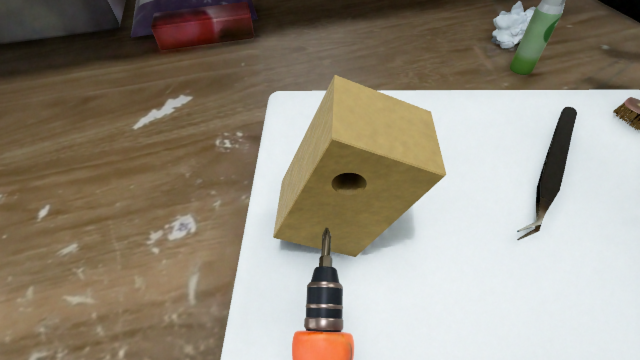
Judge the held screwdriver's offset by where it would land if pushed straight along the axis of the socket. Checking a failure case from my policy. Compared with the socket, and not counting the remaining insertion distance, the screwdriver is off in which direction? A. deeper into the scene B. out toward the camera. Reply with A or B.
A
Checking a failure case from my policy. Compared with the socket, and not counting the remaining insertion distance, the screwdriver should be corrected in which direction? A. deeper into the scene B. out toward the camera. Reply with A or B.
B
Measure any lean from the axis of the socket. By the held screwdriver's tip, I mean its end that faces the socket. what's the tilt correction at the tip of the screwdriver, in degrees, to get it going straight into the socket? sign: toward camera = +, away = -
-17°
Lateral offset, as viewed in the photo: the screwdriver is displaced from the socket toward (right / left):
Left
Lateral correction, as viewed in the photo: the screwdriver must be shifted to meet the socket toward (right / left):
Right
